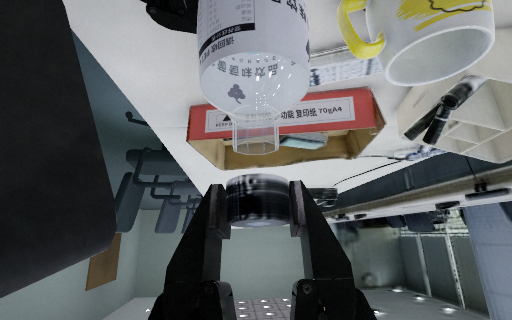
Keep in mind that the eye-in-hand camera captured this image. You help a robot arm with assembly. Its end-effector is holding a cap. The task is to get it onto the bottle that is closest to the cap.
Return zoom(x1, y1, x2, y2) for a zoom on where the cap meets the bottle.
zoom(190, 100, 330, 240)
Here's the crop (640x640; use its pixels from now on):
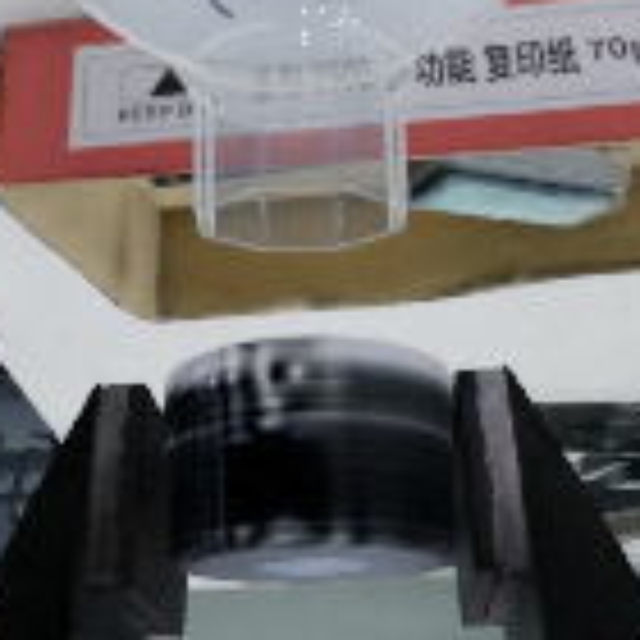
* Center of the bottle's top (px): (301, 222)
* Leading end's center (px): (307, 381)
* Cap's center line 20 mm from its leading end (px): (312, 564)
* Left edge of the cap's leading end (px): (164, 384)
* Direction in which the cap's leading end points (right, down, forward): [-0.02, -0.93, 0.38]
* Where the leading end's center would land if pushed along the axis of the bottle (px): (302, 211)
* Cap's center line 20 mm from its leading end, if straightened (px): (313, 566)
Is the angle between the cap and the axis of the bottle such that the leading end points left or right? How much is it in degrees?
0°
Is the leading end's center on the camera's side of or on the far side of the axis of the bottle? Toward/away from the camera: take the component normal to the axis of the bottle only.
Camera's side
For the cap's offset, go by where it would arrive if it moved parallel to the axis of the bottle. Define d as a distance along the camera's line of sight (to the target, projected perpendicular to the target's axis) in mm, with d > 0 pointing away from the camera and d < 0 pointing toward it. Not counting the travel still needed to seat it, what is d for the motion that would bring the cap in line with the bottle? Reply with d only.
3.9
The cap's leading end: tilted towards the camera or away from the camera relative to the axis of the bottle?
Away
